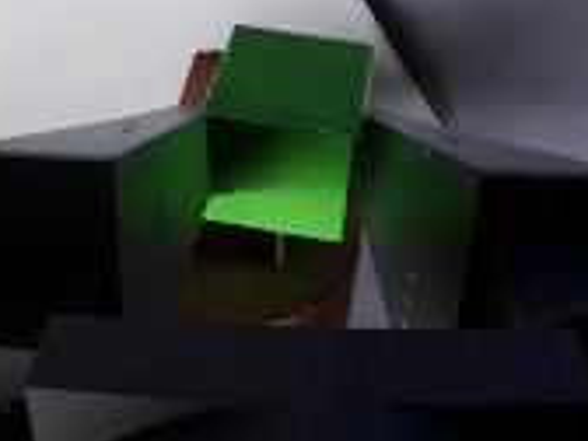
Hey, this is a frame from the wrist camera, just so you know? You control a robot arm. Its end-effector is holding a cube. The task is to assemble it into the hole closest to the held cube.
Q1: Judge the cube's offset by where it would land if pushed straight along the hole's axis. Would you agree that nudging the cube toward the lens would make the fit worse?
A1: Yes

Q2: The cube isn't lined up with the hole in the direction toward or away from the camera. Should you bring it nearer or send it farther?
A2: Farther

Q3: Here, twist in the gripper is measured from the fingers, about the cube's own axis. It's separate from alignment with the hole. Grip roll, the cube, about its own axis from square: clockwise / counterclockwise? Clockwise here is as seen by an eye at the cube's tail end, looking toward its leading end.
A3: Clockwise

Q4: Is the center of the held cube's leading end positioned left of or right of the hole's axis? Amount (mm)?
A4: Right, 14.6 mm

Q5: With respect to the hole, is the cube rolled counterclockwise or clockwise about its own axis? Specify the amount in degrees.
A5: Clockwise, 11.4°
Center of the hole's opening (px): (210, 209)
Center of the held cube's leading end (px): (284, 182)
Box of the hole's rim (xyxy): [134, 161, 282, 263]
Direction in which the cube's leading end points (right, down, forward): [-0.05, 0.77, 0.63]
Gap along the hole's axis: 12.4 mm
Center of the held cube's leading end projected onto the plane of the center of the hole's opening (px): (281, 226)
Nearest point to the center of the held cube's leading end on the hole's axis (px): (210, 165)
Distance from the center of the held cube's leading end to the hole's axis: 15.2 mm
